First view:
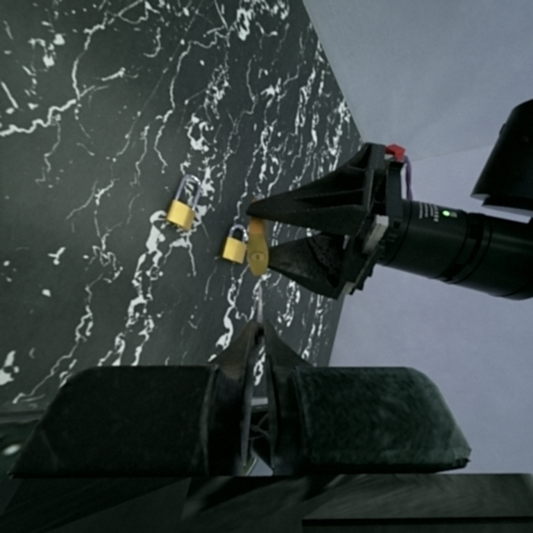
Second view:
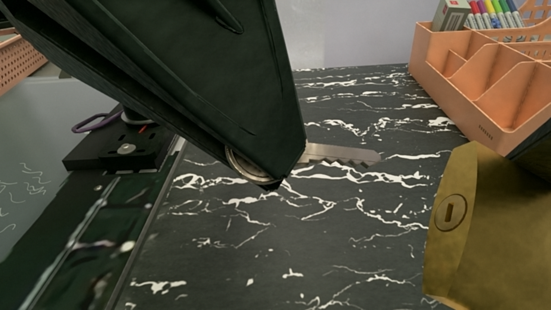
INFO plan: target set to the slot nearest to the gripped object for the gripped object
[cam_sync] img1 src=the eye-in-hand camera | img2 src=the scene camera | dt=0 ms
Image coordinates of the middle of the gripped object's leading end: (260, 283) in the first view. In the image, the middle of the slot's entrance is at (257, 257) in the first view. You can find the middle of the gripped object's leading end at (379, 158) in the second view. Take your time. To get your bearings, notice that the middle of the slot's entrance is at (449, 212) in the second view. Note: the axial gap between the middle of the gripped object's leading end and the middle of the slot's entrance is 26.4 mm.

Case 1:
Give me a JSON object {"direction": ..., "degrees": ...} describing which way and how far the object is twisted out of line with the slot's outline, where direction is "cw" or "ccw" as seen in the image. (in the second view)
{"direction": "ccw", "degrees": 12}
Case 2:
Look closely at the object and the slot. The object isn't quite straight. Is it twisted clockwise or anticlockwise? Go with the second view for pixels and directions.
anticlockwise
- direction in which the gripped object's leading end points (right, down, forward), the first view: [0.01, -0.96, 0.28]
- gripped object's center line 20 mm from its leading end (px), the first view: (259, 314)
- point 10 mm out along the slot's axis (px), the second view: (420, 197)
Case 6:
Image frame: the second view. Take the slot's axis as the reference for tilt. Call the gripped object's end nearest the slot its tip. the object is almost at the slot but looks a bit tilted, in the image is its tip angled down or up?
its tip is angled up.
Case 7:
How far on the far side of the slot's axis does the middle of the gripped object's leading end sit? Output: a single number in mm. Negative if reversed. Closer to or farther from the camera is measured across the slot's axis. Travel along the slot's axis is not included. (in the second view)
-1
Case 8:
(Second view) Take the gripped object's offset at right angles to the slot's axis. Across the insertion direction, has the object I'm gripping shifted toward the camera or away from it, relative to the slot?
It has shifted toward the camera.
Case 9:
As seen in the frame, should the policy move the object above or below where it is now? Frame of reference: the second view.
Below
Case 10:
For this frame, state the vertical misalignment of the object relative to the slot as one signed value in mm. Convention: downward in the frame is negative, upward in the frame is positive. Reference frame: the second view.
+4 mm
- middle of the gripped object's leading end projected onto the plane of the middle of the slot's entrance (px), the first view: (261, 254)
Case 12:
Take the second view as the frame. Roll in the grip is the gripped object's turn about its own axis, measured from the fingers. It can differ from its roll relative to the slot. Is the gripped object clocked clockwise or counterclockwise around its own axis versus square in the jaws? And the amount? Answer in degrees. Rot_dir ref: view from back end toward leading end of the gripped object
15 degrees counterclockwise
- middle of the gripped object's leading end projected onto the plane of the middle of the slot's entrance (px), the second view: (459, 200)
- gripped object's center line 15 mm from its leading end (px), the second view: (328, 152)
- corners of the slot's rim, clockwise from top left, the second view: (448, 203), (454, 201), (450, 221), (444, 222)
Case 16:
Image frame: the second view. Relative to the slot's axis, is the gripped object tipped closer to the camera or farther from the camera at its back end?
closer
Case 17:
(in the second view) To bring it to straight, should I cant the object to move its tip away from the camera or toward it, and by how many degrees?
Tip toward the camera, 10°
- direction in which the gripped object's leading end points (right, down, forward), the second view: [0.97, 0.10, 0.23]
